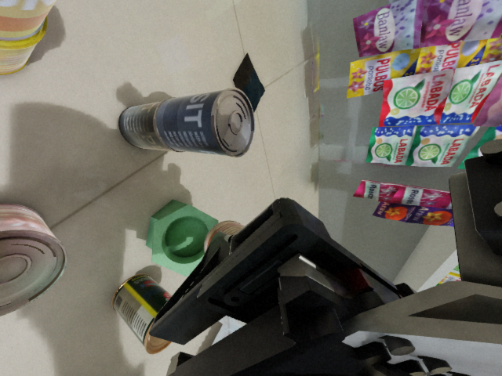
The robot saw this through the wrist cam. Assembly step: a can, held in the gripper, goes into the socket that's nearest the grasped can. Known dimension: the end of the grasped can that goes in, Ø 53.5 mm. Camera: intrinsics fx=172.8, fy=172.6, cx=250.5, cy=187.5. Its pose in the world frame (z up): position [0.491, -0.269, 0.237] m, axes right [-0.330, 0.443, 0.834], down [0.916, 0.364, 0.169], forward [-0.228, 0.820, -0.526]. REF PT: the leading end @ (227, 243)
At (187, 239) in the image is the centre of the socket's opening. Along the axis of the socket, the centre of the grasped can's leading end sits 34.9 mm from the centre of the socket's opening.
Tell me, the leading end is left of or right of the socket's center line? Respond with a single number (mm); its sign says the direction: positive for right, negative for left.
44.0

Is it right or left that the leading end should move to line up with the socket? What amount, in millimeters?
Left, 44.0 mm

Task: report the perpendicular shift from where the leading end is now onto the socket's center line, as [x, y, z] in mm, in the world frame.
[13.9, -31.3, -27.7]

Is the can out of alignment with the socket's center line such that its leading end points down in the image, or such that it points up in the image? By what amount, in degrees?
Hard to tell from this view: probably between 18° up and 16° down. I'd look again from closer, or from another side.

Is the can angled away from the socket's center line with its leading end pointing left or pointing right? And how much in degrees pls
Hard to tell from this view: somewhere between 13° left and 21° right. I'd look again from closer, or from another side.

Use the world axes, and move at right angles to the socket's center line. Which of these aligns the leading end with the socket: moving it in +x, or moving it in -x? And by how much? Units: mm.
+x, 13.9 mm

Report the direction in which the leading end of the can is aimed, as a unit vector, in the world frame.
[-0.03, 0.58, -0.81]

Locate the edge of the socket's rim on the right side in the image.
(210, 238)

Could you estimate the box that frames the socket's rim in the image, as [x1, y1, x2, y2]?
[161, 216, 210, 263]

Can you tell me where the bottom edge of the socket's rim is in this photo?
(186, 263)

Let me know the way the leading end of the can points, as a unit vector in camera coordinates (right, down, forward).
[-0.41, 0.05, 0.91]

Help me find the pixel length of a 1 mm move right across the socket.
0.8

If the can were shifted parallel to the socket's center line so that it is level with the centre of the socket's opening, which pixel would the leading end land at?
(222, 238)
